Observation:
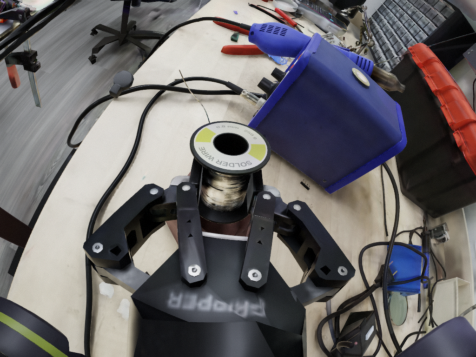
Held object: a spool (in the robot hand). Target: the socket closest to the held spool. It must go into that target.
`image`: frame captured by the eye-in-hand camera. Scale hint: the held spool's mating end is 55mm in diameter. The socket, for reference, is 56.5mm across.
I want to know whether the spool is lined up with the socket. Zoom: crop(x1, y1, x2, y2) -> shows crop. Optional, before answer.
crop(170, 90, 400, 320)
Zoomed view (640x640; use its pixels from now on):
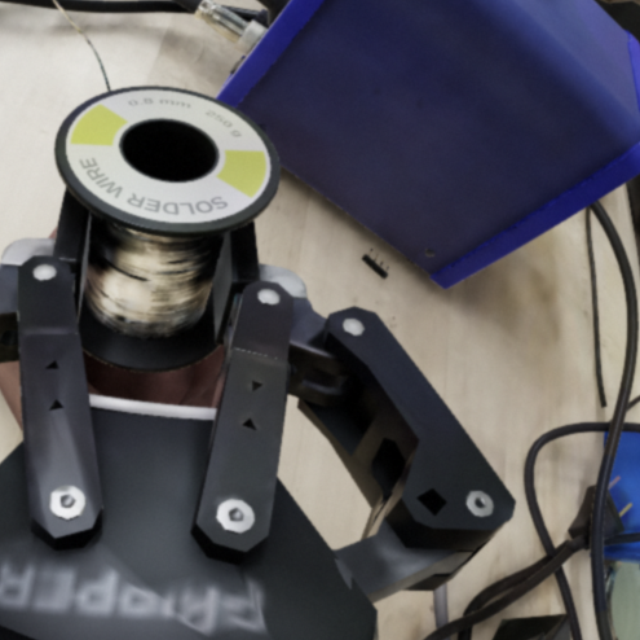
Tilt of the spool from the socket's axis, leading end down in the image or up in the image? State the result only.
down
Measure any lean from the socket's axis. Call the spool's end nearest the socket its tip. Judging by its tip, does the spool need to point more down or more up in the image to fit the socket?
up
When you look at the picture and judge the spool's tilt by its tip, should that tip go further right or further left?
The tip should go further left.
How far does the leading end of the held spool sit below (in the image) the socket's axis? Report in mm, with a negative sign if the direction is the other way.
-3.6
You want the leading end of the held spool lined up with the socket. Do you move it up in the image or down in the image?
down
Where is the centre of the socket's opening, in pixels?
(147, 320)
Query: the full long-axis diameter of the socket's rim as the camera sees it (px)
182 px
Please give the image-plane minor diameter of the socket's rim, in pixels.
159 px
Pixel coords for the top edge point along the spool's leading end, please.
(144, 227)
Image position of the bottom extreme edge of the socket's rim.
(145, 410)
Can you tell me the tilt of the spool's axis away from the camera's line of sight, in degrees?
40 degrees
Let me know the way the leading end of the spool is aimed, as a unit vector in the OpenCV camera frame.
[-0.15, 0.68, 0.71]
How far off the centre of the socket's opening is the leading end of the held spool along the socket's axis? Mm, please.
11.1 mm
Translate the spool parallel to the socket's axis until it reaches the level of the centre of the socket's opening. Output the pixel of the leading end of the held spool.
(132, 307)
